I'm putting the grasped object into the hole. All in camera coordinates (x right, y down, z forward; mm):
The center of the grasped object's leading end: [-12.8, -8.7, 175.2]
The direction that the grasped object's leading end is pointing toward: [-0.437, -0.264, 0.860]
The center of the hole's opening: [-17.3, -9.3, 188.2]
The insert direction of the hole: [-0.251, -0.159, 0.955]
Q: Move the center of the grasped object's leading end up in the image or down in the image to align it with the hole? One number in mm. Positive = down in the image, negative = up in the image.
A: +1.6

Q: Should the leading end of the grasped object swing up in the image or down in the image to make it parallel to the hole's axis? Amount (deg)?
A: 7° down

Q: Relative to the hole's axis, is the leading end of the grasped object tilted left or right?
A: Left

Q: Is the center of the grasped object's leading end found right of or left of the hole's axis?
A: Right
